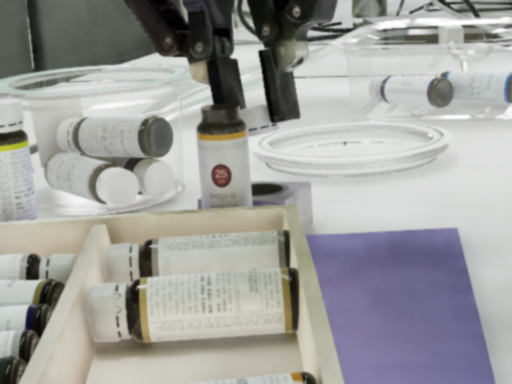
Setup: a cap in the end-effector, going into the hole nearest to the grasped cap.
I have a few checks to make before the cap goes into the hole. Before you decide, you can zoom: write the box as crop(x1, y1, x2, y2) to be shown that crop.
crop(190, 90, 340, 240)
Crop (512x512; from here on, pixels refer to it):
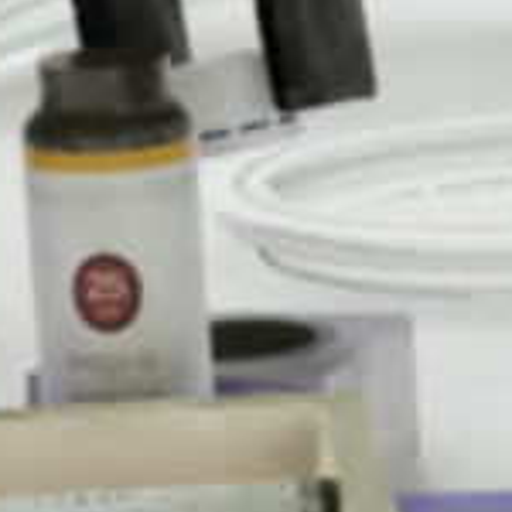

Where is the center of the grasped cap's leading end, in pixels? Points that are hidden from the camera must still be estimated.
(237, 148)

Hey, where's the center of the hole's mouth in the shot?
(234, 339)

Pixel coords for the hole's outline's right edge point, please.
(318, 334)

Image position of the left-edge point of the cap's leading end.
(168, 163)

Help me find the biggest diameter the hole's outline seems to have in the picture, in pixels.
168 px

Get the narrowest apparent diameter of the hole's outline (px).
39 px

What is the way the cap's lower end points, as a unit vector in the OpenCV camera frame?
[0.21, 0.97, 0.11]

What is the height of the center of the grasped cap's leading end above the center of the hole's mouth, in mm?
28.6 mm

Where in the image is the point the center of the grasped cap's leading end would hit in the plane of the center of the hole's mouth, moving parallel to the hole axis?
(248, 336)

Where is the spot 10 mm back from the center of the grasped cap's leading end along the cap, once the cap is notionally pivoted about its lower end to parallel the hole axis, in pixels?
(232, 82)

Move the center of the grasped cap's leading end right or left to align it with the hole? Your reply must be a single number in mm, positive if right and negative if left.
-2.2

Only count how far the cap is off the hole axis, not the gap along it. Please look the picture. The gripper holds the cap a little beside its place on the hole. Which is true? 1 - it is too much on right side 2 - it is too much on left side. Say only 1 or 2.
1

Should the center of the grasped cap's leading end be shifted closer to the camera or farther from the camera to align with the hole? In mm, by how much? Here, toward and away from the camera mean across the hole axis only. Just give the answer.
Closer, 1.4 mm

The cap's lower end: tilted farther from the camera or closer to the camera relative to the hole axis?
Closer
